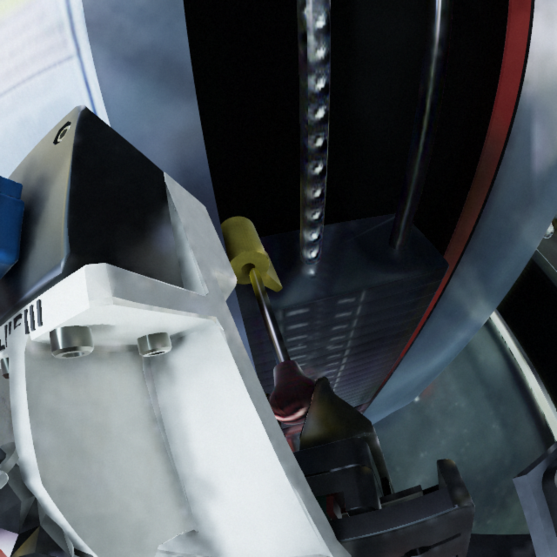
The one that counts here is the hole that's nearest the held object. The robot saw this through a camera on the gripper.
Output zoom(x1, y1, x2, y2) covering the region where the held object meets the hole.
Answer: zoom(220, 230, 320, 330)
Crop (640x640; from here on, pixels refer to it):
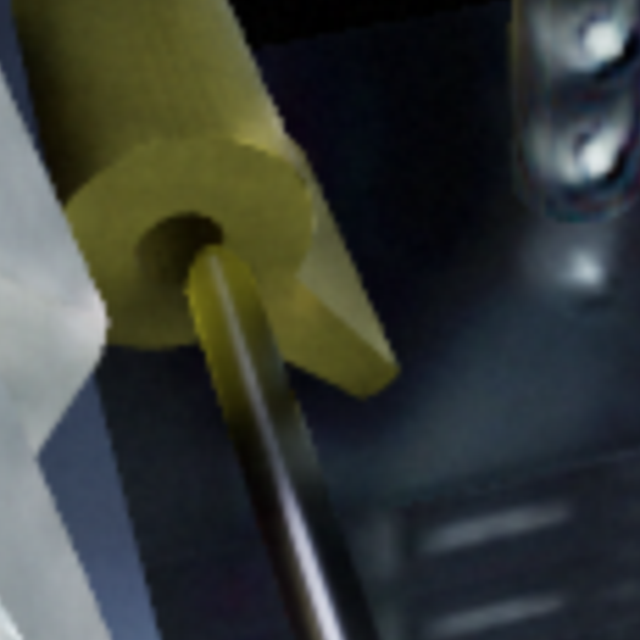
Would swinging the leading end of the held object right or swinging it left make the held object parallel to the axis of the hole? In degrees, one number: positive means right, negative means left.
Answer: -1
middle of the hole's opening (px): x=180, y=248
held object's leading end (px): x=211, y=257
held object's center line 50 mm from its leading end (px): x=310, y=559
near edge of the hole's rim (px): x=168, y=216
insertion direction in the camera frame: [-0.30, -0.69, 0.66]
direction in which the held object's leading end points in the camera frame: [-0.26, -0.62, 0.74]
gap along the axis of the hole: 3.0 mm
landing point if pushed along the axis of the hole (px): x=205, y=241
